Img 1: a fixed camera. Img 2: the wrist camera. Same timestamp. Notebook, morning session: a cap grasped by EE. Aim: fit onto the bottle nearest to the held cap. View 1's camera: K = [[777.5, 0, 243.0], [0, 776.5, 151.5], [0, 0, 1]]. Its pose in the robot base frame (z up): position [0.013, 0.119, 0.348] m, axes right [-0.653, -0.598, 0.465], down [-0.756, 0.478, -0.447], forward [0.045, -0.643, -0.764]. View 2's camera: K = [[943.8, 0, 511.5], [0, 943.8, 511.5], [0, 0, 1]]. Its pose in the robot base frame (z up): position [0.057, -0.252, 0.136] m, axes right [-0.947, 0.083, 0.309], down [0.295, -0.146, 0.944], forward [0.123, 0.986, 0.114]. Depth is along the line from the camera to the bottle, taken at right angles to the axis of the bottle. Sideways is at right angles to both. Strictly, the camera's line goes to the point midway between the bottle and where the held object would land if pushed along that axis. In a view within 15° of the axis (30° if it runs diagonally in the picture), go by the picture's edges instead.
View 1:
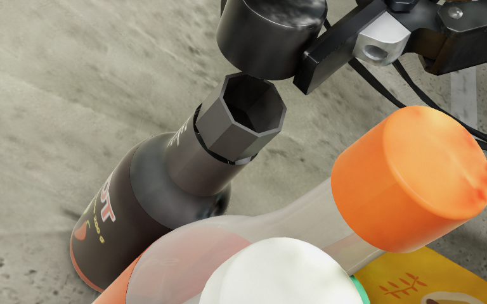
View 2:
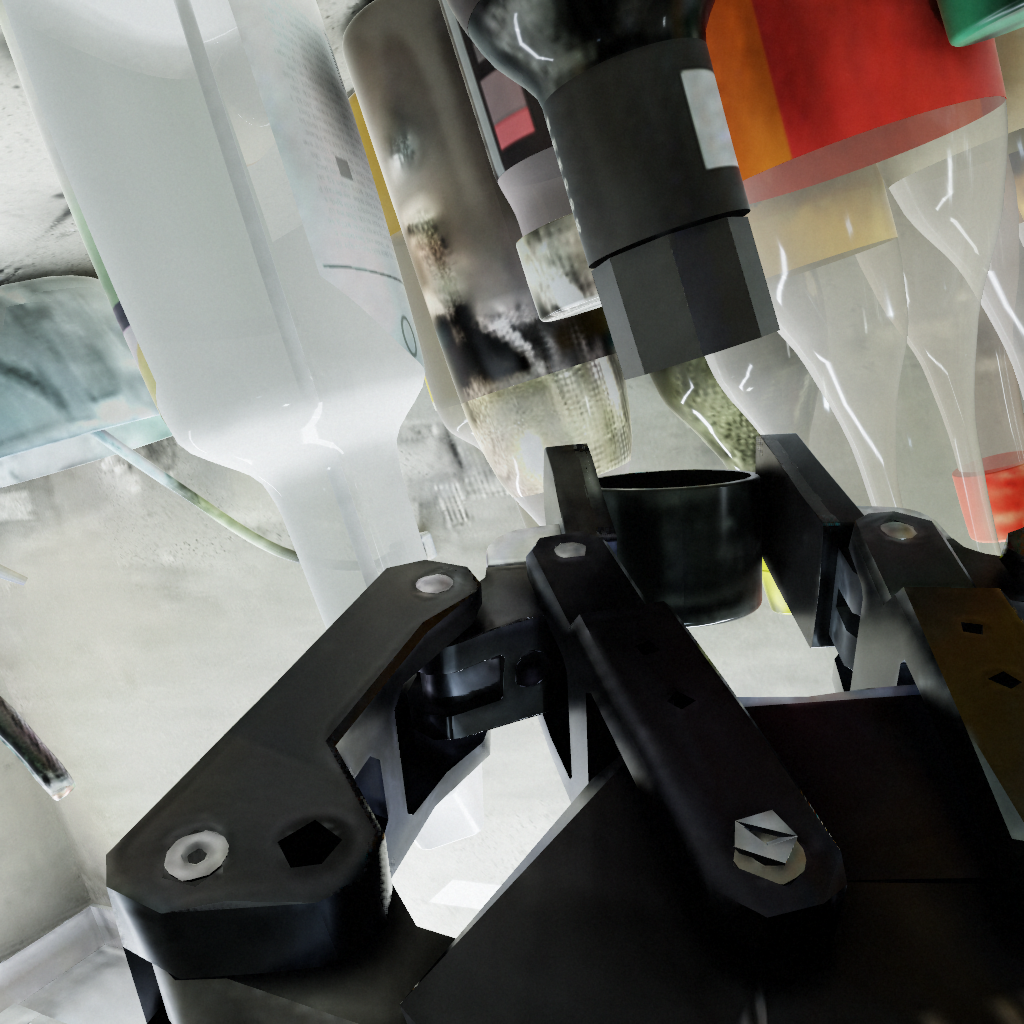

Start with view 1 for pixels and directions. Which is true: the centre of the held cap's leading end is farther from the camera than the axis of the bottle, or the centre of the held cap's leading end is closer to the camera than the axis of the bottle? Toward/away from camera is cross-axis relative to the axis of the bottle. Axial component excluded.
Farther
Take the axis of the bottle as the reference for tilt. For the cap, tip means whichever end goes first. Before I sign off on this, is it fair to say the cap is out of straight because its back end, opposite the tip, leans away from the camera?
Yes
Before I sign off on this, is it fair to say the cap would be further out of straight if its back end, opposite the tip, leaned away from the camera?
Yes
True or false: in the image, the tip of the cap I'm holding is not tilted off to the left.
True
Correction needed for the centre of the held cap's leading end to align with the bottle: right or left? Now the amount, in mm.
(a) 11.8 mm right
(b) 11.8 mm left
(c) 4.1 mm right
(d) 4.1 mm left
a
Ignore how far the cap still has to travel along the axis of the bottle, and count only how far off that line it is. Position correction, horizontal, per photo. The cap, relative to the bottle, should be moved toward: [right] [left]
Right
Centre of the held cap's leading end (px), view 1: (260, 46)
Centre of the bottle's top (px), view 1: (253, 102)
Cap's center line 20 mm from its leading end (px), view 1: (279, 3)
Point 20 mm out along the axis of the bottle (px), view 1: (280, 74)
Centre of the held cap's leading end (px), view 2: (666, 477)
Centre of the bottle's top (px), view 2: (700, 355)
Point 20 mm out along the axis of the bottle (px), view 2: (731, 460)
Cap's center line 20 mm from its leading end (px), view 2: (671, 585)
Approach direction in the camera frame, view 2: [-0.31, -0.94, -0.11]
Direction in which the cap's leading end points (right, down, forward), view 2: [-0.07, -0.99, -0.13]
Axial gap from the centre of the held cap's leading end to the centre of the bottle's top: 19.1 mm
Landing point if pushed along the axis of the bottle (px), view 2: (635, 377)
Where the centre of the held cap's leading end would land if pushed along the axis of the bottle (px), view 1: (235, 74)
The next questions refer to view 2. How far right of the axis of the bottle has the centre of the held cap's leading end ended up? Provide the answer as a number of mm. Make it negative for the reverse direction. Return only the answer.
-12.1
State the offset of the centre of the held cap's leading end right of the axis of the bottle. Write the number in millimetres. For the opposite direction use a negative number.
-12.1
